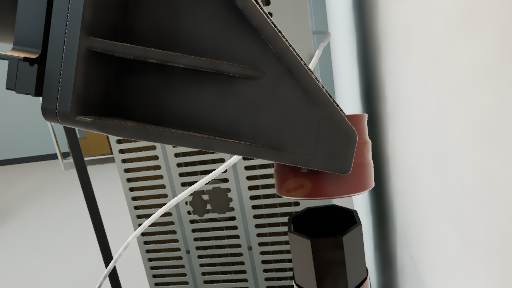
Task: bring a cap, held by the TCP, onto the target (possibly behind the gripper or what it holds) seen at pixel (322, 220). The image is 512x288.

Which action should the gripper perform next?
Swing the cap's tail end 2.4° to the left and 15.5° toward the viewer, pivoting on its lower end. Shift the cap 0.17 cm to the left and 0.58 cm away from the viewer. Then slide it straight on.
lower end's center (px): (324,193)
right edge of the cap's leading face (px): (374,189)
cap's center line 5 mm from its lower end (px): (323,177)
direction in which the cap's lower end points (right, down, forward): [0.09, 1.00, 0.00]
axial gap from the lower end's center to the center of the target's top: 1.30 cm
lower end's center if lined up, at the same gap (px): (318,186)
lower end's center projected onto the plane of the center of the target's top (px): (328,228)
